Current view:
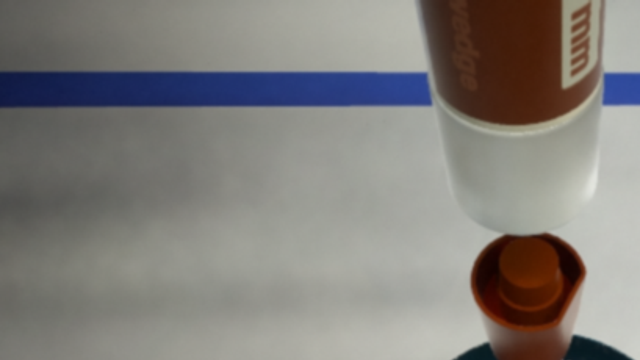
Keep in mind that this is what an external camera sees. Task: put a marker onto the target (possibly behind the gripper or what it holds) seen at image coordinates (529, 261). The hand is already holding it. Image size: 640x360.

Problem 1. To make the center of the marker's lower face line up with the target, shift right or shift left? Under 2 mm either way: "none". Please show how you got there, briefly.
Leading end at x=523, y=176, target at x=529, y=261
Gap along the axis ≈ 26.1 mm
Pushed straight on, it lands at x=525, y=284
Its miss has a component of 4.3 px left
Scale that way ≈ 6.58 px/mm
Offset = 4.3 / 6.58 = 0.7 mm
Answer: none
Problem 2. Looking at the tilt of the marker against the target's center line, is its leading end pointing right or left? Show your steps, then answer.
Leading end at x=523, y=176
20 mm back along its center line: x=514, y=39
If it were straight, that would be at x=520, y=47
The difference has a component of 6.4 px left
At about 10.39 px/mm, that's 6.4 / 10.39 = 0.6 mm
Its rear end leans asin(0.6 / 20) = 2° that way, so its leading end points right
Answer: Right
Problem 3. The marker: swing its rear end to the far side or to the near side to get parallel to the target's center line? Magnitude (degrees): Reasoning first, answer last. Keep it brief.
If it were straight, the marker would be seen about 38° from end-on
It's seen about 41° from end-on
Its rear end leans 41 - 38 = 3° to the far side, so its leading end points to the near side
Answer: Near side, 3°
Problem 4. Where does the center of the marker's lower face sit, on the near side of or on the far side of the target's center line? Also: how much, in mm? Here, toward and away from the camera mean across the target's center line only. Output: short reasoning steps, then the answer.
Leading end at x=523, y=176, target at x=529, y=261
Gap along the axis ≈ 26.1 mm
Pushed straight on, it lands at x=525, y=284
Its miss has a component of 22.6 px to the near side
Scale that way ≈ 5.66 px/mm
Offset = 22.6 / 5.66 = 4.0 mm
Answer: Near side, 4.0 mm
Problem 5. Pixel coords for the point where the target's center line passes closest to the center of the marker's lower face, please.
x=528, y=150
